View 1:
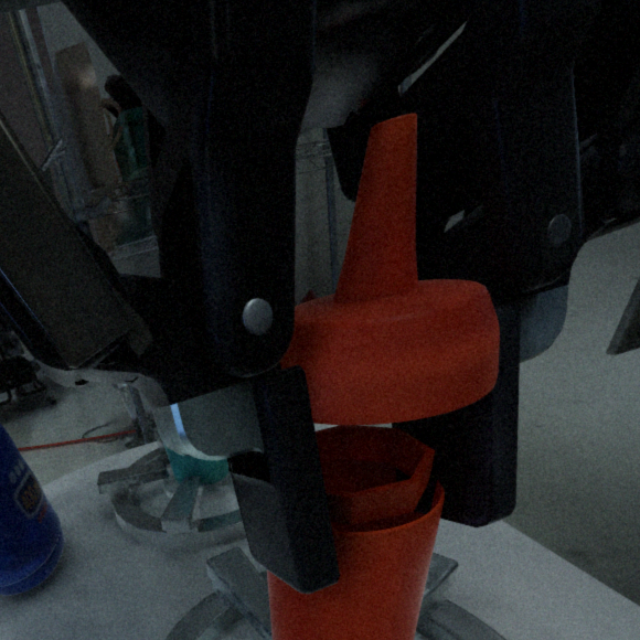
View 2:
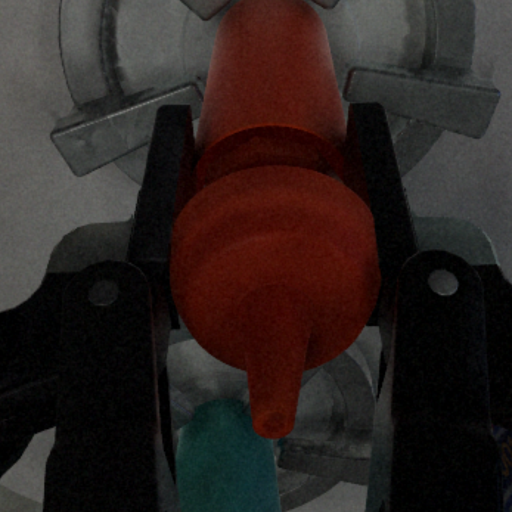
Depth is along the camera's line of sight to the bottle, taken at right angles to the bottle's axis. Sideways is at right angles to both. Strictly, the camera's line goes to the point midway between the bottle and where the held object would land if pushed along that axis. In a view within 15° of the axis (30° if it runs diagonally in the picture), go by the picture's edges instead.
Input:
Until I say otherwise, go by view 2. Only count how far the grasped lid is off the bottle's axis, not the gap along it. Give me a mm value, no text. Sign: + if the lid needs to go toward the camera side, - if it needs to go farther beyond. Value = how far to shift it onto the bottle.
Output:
-3

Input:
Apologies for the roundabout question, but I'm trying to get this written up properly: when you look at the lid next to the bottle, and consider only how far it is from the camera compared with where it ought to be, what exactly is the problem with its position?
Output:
It's too close to the camera
